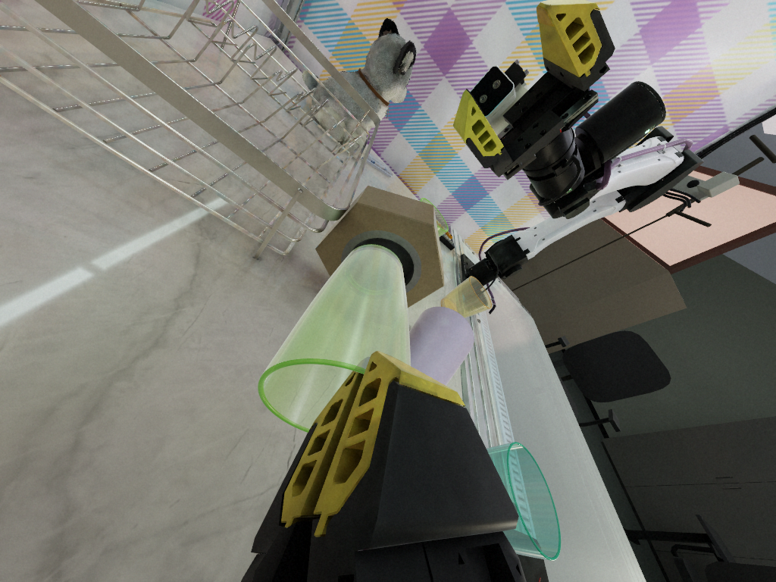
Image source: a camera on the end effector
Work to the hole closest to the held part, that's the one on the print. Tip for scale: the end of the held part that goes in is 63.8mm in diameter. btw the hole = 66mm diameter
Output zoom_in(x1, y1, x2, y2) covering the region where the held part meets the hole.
zoom_in(230, 150, 490, 410)
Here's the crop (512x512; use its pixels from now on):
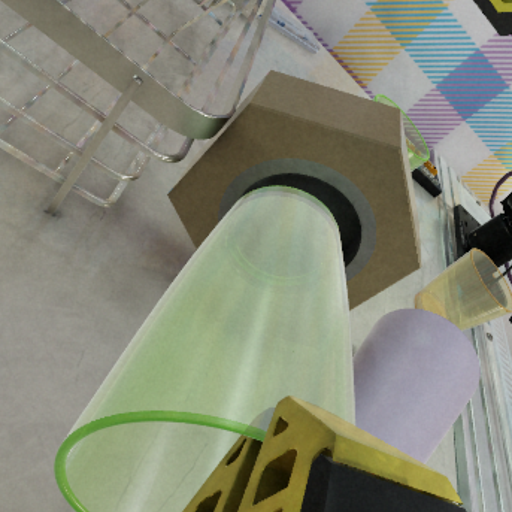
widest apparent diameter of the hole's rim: 130 px
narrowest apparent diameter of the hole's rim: 105 px
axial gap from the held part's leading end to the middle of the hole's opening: 2 mm
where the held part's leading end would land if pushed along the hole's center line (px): (283, 234)

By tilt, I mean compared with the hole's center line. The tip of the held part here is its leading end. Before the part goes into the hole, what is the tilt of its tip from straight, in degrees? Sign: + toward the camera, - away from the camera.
-4°

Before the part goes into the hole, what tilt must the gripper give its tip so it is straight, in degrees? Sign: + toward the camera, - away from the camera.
+4°
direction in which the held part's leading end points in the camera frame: [0.11, -0.61, 0.79]
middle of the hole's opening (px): (296, 232)

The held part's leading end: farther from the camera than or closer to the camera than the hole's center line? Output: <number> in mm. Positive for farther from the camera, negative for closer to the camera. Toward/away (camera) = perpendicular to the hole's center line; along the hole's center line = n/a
+4

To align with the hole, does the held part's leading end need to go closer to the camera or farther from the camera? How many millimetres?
4 mm closer
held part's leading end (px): (282, 236)
